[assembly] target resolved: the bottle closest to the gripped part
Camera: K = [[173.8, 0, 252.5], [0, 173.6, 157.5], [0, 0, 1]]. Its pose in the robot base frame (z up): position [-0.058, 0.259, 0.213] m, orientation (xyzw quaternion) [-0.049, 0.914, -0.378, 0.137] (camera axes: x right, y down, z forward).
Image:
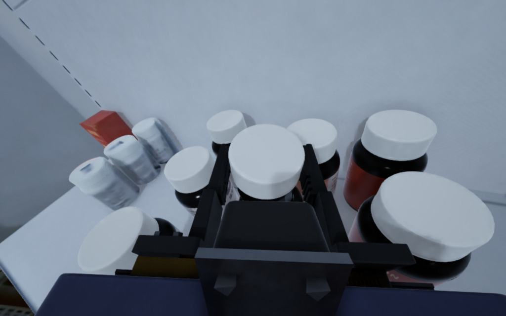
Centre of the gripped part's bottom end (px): (265, 166)
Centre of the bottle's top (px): (263, 182)
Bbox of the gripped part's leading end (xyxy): [230, 140, 300, 199]
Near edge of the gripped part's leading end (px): (272, 199)
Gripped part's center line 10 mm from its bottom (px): (265, 158)
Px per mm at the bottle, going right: 1.3
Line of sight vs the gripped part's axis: 33°
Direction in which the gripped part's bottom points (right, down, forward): [0.02, 0.58, 0.81]
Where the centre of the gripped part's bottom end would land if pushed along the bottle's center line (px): (269, 182)
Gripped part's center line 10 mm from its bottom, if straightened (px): (262, 156)
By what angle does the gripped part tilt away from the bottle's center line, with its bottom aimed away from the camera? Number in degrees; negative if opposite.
12
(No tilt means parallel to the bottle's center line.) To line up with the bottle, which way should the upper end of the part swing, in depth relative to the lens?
Away from the lens
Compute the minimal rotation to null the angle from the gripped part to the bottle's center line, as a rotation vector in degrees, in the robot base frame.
[8, 13, 0]
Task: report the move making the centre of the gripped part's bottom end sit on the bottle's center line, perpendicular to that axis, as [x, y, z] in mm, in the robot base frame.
[4.3, 0.1, 0.0]
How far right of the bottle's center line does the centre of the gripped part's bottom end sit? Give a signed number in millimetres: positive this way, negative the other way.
4.1
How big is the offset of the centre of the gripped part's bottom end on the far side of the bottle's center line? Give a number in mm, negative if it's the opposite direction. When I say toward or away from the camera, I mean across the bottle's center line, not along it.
-1.4
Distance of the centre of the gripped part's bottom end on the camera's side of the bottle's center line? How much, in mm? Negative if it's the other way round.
1.4
